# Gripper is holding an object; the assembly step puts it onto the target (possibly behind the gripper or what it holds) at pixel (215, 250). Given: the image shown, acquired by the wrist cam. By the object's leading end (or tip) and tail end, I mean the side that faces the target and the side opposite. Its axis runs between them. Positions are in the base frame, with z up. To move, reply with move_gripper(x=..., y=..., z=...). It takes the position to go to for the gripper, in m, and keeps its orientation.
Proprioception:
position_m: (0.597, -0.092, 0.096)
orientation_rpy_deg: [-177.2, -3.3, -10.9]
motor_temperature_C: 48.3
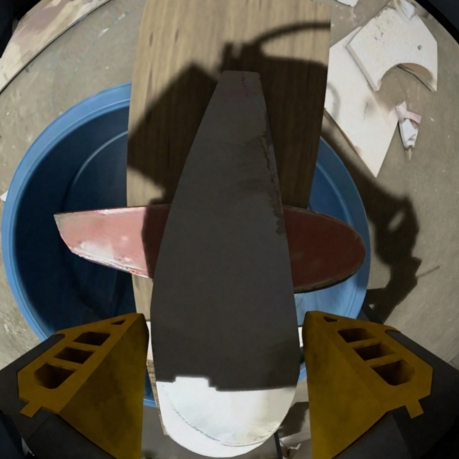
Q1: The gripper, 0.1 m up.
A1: move_gripper(x=0.597, y=-0.092, z=0.196)
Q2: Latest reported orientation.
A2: [-177.2, -3.3, -10.9]
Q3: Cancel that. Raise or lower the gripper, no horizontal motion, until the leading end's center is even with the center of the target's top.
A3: move_gripper(x=0.597, y=-0.092, z=0.050)
